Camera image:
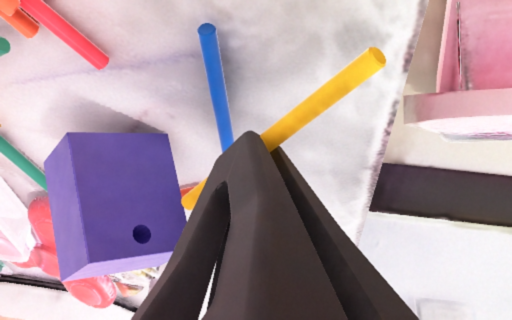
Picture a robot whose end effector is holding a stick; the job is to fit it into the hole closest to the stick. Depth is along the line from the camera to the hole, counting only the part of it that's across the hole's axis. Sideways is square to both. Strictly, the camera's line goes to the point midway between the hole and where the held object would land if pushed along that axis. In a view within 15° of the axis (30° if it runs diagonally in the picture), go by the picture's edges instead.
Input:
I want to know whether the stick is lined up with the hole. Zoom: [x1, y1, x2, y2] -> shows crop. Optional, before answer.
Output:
[110, 160, 210, 260]
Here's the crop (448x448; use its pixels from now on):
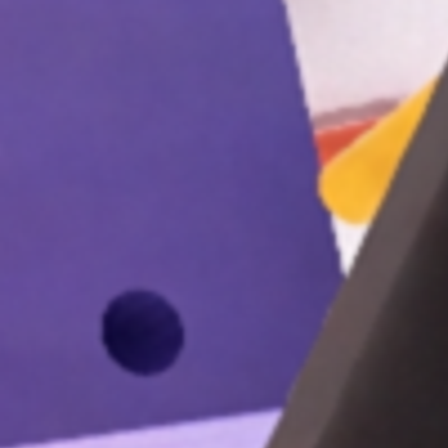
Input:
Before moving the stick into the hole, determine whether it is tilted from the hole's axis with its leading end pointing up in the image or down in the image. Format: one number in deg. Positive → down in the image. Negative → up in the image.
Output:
3
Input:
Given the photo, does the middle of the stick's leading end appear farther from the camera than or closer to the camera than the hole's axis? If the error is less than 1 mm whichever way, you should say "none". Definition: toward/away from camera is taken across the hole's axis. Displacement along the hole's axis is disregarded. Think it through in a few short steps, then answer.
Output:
Leading end at [349, 194], hole at [142, 332]
Gap along the axis ≈ 18.6 mm
Pushed straight in, it lands at [221, 276]
Its miss has a component of 96.3 px farther from the camera
Scale that way ≈ 12.78 px/mm
Offset = 96.3 / 12.78 = 7.5 mm
Answer: Farther
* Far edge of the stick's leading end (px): [373, 178]
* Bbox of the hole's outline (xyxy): [101, 289, 183, 375]
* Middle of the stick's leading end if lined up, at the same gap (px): [267, 252]
